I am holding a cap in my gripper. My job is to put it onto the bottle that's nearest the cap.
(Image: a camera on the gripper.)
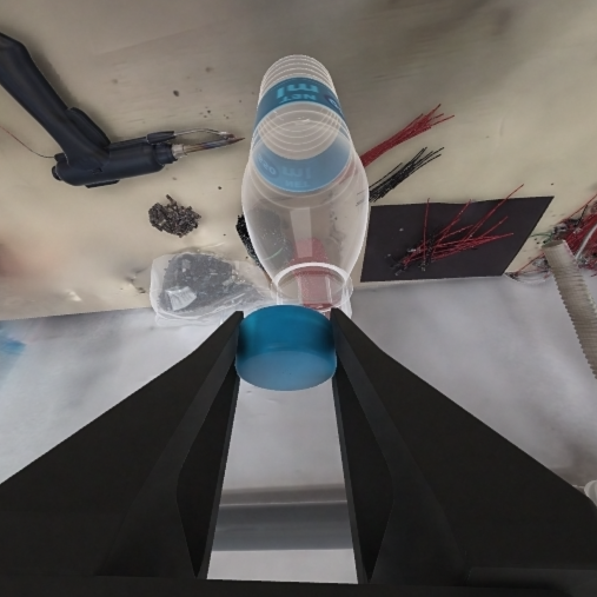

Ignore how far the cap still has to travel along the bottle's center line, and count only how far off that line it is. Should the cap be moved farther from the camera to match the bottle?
No
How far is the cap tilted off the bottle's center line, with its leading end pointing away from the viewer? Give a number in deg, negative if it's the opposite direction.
2
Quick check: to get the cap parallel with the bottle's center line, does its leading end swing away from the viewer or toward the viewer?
toward
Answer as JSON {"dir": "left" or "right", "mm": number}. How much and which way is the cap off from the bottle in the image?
{"dir": "left", "mm": 10}
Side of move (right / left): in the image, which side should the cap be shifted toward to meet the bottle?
Right
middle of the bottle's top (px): (313, 321)
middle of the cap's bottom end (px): (285, 330)
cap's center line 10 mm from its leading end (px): (285, 359)
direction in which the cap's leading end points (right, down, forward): [0.00, -0.66, 0.75]
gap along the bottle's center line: 2 mm
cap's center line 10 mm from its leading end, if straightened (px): (285, 359)
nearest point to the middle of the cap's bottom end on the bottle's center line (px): (314, 327)
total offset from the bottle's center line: 10 mm
